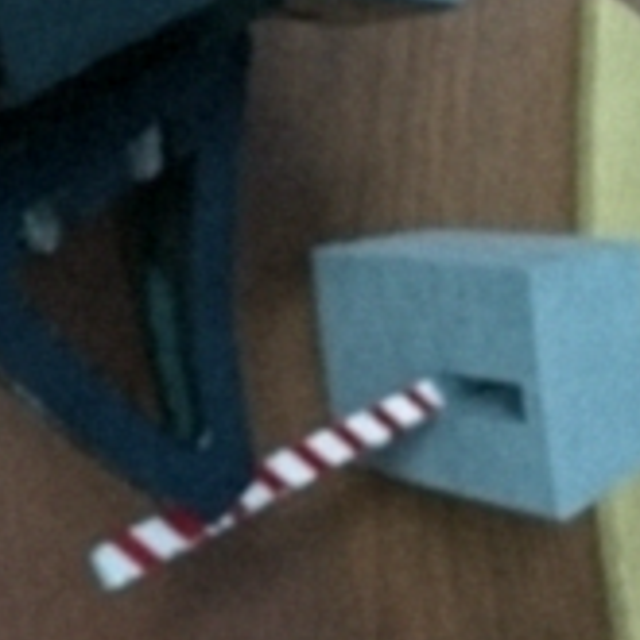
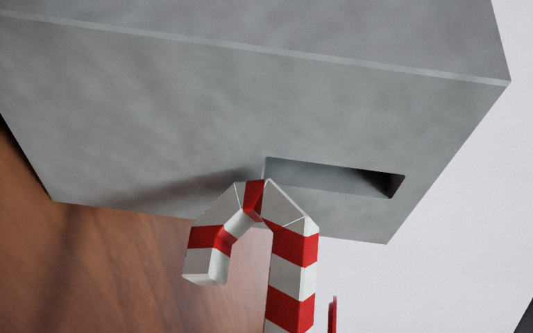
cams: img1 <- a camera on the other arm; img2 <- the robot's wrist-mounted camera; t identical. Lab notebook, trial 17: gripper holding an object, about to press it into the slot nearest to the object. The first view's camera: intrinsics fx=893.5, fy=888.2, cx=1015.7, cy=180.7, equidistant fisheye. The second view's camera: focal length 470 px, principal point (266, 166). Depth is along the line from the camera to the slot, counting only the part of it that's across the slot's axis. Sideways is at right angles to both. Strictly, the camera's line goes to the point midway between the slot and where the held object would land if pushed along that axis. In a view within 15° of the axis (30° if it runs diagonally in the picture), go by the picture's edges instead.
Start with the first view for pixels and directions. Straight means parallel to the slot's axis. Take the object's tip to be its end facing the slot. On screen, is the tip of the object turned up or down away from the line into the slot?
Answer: up
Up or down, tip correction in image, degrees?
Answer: Down 5°
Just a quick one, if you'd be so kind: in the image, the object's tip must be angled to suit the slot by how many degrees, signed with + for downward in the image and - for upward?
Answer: +5°
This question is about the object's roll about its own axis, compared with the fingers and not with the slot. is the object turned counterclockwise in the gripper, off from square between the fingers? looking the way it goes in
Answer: yes
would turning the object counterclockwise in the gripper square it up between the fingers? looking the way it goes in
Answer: no
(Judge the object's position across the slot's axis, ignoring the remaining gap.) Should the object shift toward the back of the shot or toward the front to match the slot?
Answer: Toward the front
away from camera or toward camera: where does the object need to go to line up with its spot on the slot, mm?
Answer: toward camera, 13.8 mm
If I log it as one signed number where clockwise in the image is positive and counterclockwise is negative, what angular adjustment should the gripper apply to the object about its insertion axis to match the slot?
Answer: 29°
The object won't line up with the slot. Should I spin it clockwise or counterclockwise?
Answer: Spin it 29° clockwise.
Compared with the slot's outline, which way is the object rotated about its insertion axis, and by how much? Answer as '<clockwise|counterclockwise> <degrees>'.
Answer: counterclockwise 29
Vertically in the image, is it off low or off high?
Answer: High
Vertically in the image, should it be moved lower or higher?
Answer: Lower
